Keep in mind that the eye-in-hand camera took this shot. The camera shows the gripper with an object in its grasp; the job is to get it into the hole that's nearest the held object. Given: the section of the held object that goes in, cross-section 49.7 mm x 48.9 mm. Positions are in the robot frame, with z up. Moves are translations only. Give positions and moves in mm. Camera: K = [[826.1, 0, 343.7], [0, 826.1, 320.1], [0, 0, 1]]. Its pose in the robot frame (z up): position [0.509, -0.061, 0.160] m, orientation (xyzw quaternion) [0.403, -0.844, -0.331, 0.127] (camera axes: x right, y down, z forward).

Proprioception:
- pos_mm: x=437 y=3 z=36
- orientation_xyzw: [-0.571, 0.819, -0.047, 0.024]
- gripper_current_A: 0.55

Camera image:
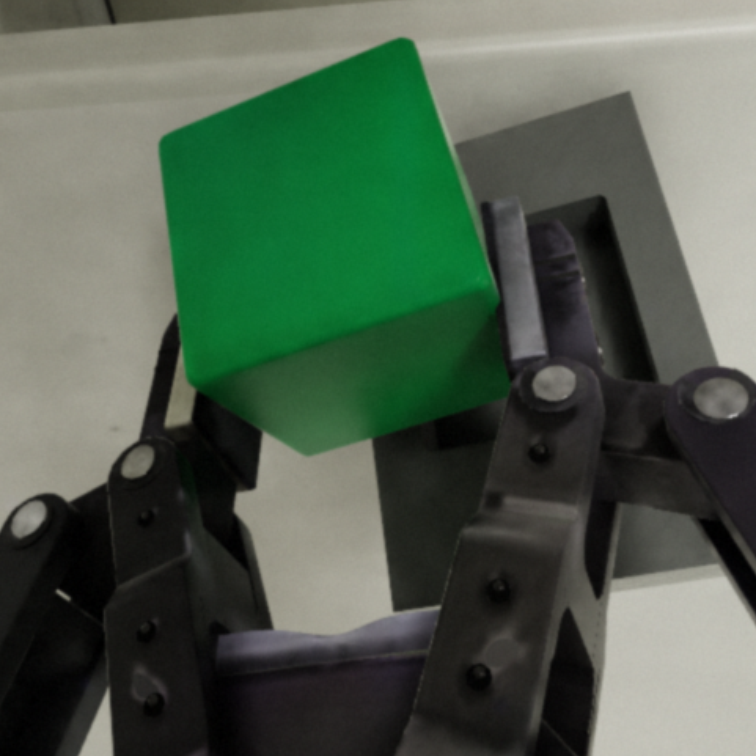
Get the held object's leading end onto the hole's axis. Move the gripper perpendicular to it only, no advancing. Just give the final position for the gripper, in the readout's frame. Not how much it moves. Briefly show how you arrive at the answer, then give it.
Now at x=437 y=3 z=36
Move by x=-8 y=-23 z=0
x: 437 - 8 = 429
y: 3 - 23 = -20
z: 36 + 0 = 36
Answer: x=429 y=-20 z=36
